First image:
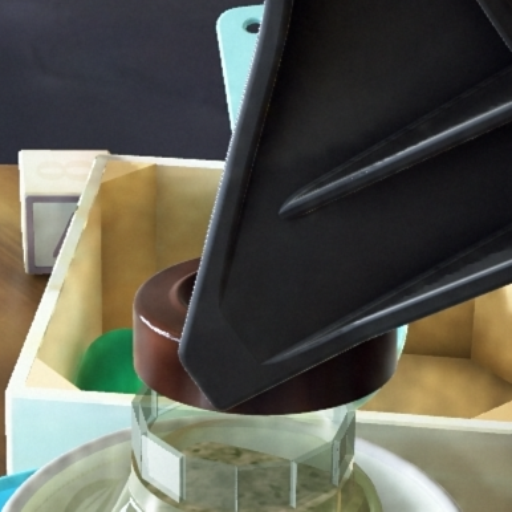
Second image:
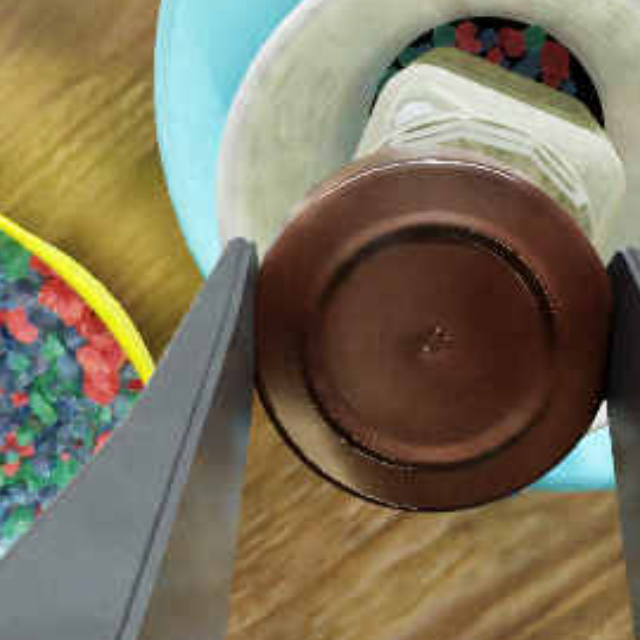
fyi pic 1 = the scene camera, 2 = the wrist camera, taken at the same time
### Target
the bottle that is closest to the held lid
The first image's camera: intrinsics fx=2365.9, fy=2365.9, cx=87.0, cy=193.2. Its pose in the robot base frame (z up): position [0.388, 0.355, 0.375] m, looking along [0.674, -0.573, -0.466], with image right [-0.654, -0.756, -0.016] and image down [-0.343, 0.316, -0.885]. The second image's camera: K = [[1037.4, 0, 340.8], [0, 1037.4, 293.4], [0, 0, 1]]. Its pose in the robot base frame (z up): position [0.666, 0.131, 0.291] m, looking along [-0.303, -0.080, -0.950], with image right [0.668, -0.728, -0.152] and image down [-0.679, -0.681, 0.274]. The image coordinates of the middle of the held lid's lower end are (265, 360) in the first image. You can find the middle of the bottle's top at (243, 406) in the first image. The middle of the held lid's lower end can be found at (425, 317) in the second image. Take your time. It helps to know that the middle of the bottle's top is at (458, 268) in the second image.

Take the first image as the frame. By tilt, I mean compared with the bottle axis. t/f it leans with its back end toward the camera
false
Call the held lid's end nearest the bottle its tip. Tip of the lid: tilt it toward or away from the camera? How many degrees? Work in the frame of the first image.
Away, 8.1°
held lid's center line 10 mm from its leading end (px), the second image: (430, 340)
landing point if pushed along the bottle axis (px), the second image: (431, 293)
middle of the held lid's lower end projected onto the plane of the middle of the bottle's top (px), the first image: (263, 418)
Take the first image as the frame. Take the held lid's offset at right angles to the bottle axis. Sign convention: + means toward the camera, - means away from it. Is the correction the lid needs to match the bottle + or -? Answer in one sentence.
The correction is -.
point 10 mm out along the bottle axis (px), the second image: (454, 287)
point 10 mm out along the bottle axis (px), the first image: (244, 357)
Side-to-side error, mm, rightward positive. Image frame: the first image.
3.6 mm
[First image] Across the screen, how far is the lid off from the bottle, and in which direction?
3.6 mm to the right
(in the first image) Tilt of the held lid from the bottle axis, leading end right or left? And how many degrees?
right, 1.3°
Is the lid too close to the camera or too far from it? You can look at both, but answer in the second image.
Too far
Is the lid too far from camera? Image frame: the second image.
Yes
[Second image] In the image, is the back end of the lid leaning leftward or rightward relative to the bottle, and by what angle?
Rightward, 7.6°
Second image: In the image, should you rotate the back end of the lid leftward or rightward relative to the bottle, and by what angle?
Leftward, 7.6°
